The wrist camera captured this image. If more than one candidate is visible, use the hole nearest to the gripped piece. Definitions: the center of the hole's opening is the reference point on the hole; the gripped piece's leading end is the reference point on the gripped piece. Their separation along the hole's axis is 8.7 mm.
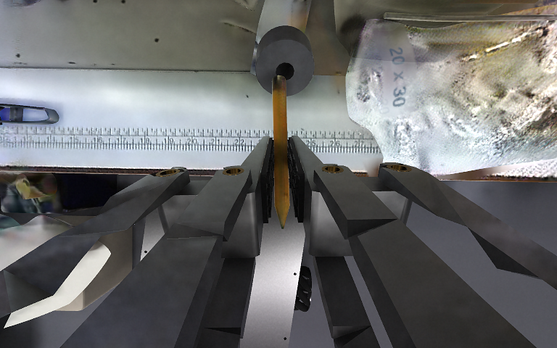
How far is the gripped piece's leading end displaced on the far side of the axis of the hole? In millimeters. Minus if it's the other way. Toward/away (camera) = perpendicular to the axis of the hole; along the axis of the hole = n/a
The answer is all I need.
0.4
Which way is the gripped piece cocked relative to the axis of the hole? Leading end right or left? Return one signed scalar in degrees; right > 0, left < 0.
1
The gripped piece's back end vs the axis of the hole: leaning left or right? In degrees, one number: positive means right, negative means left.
-1
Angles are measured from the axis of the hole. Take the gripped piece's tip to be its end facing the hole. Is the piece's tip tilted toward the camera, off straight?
Yes.
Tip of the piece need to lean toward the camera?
No
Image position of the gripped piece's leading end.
[278, 79]
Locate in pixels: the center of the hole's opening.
[284, 71]
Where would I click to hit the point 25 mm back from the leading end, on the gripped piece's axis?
[279, 106]
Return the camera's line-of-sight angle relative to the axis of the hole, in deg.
32
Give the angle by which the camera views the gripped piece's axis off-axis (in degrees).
49
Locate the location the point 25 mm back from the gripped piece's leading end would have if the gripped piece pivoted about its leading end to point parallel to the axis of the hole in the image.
[279, 99]
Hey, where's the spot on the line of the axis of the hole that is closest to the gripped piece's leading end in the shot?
[285, 78]
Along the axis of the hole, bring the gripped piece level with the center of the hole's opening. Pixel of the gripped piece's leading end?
[278, 72]
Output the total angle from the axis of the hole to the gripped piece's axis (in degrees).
16
